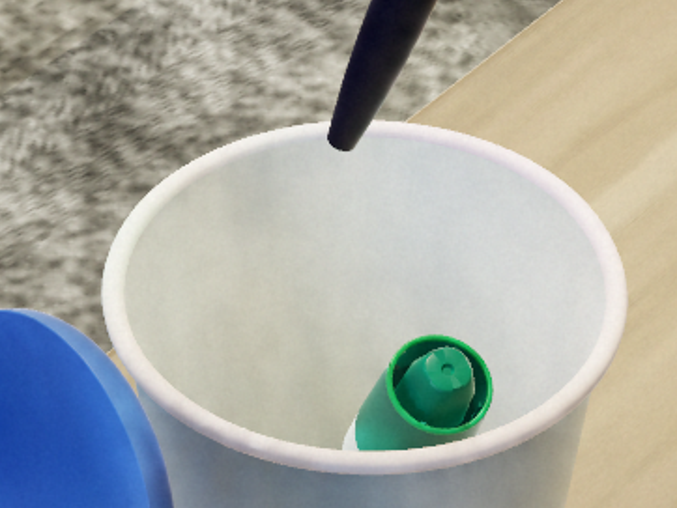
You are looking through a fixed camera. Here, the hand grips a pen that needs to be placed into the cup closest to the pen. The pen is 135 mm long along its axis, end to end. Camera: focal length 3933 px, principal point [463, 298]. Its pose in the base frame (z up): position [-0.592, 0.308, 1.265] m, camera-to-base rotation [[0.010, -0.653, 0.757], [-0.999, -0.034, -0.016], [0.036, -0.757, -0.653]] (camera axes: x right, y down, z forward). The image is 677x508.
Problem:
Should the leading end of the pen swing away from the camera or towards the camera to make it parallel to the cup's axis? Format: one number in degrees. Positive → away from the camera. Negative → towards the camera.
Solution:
-8

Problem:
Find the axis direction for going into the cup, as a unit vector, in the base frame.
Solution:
[0.00, 0.00, -1.00]

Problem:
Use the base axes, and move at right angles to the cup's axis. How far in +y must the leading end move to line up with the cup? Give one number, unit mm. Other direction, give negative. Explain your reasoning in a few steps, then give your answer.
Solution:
Move right ≈ 4.8 mm, along [0.02, -1.00, 0.00]
Move away from the camera ≈ -3.8 mm, along [1.00, 0.02, 0.00]
y: 4.8 × -1.0 + -3.8 × 0.02 = -4.9 mm
Answer: -4.9

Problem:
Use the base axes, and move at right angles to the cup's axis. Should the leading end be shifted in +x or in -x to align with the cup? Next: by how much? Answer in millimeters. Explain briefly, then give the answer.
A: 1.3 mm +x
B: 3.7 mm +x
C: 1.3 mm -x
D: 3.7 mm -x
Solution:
Move right ≈ 4.8 mm, along [0.02, -1.00, 0.00]
Move away from the camera ≈ -3.8 mm, along [1.00, 0.02, 0.00]
x: 4.8 × 0.02 + -3.8 × 1.0 = -3.7 mm
Answer: D

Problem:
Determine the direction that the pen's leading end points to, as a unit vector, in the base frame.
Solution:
[0.12, 0.28, -0.95]

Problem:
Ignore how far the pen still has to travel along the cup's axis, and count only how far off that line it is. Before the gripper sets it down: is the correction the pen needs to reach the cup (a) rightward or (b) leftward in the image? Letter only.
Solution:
a

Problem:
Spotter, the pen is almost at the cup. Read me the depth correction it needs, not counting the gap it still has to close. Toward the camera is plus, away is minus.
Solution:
+3.8 mm

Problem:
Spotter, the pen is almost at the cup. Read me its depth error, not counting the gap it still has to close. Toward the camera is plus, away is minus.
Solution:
-3.8 mm

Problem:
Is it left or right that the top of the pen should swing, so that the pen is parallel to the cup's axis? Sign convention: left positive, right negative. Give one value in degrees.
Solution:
16

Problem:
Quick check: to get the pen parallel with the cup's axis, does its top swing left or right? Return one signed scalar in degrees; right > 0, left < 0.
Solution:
-16
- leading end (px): [341, 140]
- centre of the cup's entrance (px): [367, 282]
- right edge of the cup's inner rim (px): [612, 288]
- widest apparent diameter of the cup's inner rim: 484 px
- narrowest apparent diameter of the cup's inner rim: 316 px
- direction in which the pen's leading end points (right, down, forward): [-0.31, 0.63, 0.71]
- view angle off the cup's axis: 49 degrees
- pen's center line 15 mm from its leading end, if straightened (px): [343, 67]
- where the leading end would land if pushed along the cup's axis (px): [339, 267]
